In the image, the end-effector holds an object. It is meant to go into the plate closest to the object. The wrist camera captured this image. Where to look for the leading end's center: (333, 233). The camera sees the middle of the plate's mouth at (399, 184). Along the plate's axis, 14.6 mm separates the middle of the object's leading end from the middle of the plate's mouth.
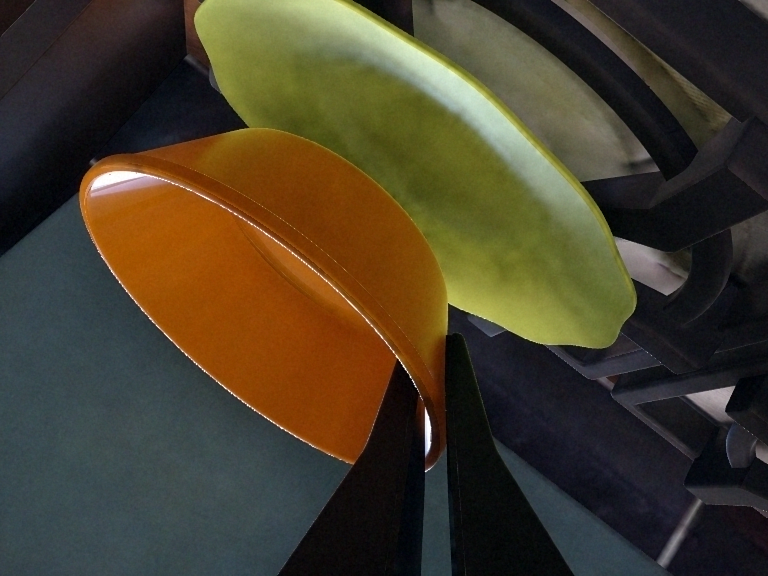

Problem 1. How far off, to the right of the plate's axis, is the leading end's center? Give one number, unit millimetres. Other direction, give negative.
-4
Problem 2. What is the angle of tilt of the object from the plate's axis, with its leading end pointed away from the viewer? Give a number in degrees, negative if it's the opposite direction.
+11
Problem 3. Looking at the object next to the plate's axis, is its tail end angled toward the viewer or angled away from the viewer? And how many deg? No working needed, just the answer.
toward, 11°
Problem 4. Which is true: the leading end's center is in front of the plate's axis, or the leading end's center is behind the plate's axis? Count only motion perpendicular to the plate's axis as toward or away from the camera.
behind
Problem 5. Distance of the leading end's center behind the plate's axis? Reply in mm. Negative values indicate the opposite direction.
+5
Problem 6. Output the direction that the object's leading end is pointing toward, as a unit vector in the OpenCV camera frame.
[0.54, -0.72, 0.45]
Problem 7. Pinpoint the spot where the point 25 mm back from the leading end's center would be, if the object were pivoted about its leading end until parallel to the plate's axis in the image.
(253, 333)
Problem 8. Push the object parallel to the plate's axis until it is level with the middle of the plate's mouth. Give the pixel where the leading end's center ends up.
(377, 178)
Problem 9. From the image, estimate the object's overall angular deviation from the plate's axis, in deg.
11°
